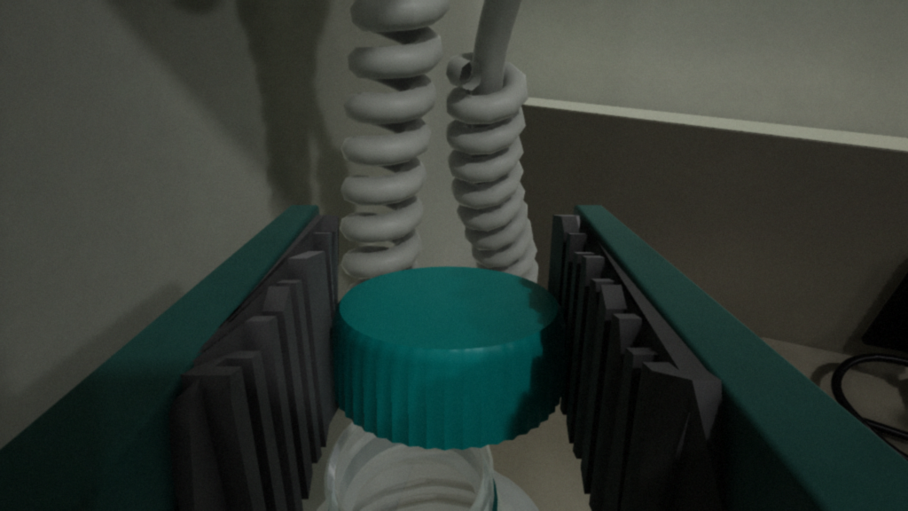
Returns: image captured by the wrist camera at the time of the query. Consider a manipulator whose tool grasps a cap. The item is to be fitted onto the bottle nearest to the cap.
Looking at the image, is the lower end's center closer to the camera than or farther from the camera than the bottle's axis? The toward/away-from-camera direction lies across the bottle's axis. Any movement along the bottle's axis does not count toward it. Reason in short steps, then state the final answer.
Lower end at (448, 378), bottle at (409, 464)
Gap along the axis ≈ 20.4 mm
Pushed straight on, it lands at (451, 454)
Its miss has a component of 5.6 px farther from the camera
Scale that way ≈ 5.6 px/mm
Offset = 5.6 / 5.6 = 1.0 mm
Answer: Farther
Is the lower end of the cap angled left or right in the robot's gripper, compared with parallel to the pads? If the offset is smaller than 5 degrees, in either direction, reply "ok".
ok
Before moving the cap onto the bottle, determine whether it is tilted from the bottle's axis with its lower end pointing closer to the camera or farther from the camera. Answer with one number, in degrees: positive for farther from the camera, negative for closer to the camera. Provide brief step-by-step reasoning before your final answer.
If it were straight, the cap would be seen about 38° from end-on
It's seen about 60° from end-on
Its rear end leans 60 - 38 = 22° farther from the camera, so its lower end points closer to the camera
Answer: -22
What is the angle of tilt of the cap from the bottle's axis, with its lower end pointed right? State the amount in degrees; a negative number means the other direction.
-3
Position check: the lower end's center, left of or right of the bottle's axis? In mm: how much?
Right, 7.1 mm
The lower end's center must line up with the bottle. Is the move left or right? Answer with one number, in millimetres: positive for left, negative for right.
7.1
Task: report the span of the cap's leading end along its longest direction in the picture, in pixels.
228 px
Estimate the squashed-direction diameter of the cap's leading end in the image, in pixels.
120 px
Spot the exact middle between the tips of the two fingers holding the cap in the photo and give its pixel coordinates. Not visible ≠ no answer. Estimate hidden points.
(446, 283)
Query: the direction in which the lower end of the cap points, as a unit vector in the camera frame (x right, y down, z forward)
[-0.01, 0.96, 0.29]
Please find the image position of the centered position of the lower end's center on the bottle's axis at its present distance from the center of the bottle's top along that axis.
(399, 389)
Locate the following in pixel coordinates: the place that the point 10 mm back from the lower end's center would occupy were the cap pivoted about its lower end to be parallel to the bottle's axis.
(446, 330)
